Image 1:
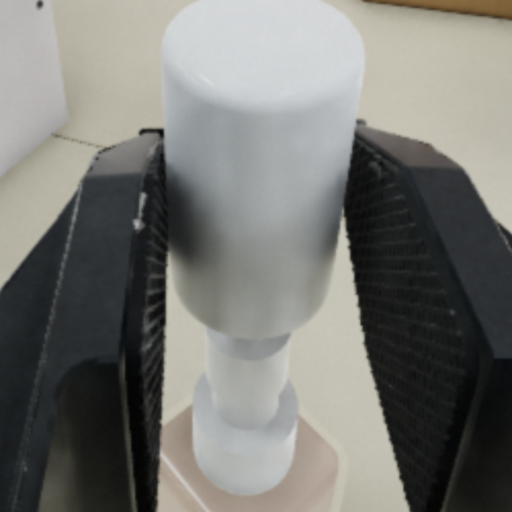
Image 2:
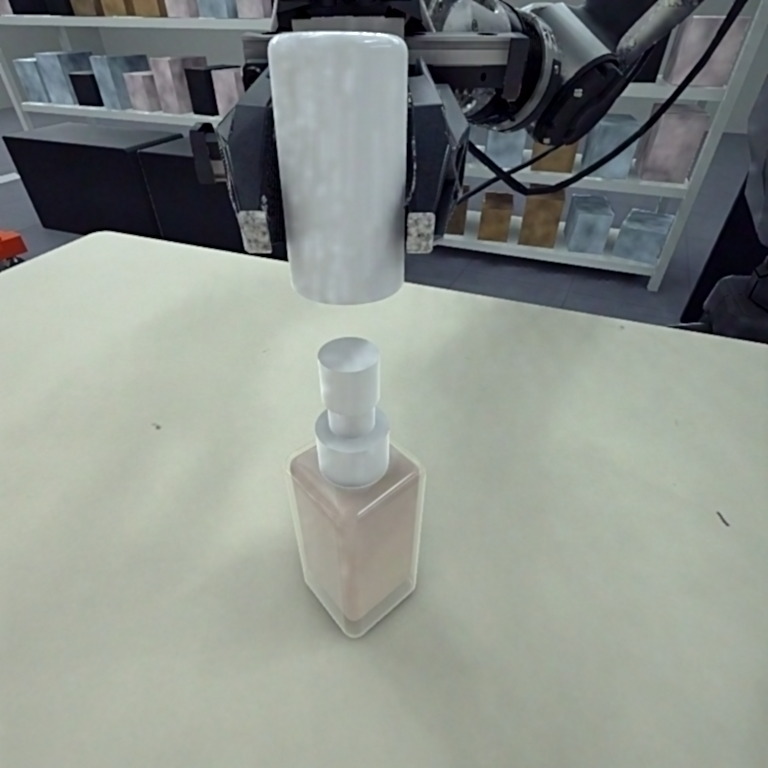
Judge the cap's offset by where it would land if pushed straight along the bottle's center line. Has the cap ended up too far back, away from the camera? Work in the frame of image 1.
No
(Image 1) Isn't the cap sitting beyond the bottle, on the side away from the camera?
No
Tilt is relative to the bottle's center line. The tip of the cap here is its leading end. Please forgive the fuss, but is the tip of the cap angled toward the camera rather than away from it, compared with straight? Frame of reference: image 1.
No
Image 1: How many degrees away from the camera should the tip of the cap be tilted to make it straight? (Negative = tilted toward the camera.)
-4.4°
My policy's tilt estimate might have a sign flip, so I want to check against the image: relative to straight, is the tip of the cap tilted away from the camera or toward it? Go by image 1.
The tip is tilted away from the camera.
